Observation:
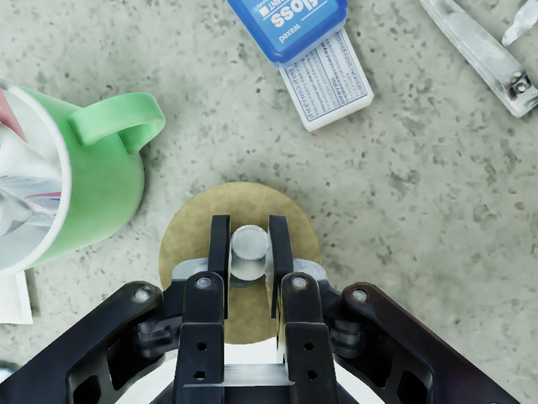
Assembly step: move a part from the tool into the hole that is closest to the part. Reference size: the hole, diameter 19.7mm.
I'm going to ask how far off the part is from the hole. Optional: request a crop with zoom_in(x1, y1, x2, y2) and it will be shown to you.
zoom_in(180, 200, 290, 310)
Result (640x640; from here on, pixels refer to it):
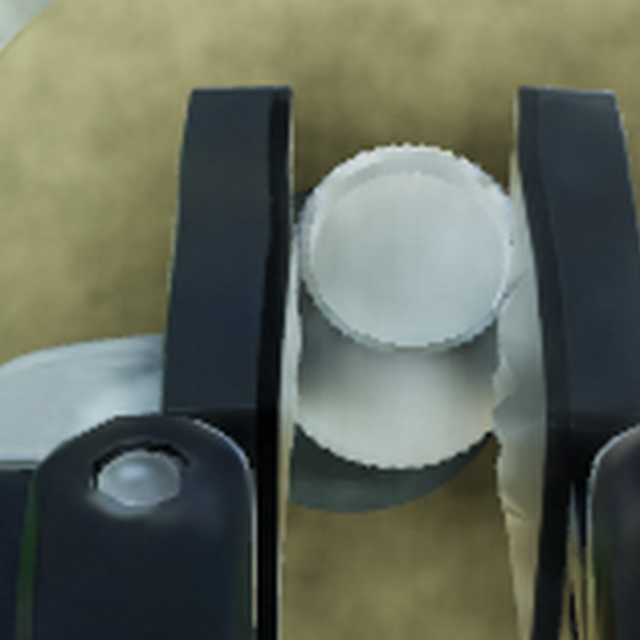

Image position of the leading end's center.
[397, 349]

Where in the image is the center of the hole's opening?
[352, 346]

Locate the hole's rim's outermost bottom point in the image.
[350, 483]

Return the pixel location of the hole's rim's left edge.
[216, 346]

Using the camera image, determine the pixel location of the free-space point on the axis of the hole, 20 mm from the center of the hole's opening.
[345, 308]

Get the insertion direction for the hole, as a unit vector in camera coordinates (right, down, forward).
[-0.04, 0.24, 0.97]

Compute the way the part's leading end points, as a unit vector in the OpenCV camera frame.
[-0.08, 0.45, 0.89]

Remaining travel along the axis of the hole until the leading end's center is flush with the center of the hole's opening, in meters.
Hard to tell from nearly end-on: roughly 0.000 to 0.013 m. A side view would help.

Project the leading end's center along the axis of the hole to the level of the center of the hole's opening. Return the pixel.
[397, 354]

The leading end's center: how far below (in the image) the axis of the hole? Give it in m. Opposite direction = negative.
0.001

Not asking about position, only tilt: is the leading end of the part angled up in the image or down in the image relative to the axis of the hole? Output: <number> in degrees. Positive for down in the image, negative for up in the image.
12

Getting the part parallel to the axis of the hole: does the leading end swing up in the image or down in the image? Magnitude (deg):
12° up

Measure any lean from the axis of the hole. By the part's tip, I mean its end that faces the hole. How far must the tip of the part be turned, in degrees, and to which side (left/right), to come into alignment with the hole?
2 degrees, right

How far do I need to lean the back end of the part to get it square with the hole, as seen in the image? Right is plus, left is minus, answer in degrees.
-2°

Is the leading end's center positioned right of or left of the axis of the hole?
Right

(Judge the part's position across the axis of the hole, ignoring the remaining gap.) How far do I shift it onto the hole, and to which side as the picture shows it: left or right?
3 mm to the left

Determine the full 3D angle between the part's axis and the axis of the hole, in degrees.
13
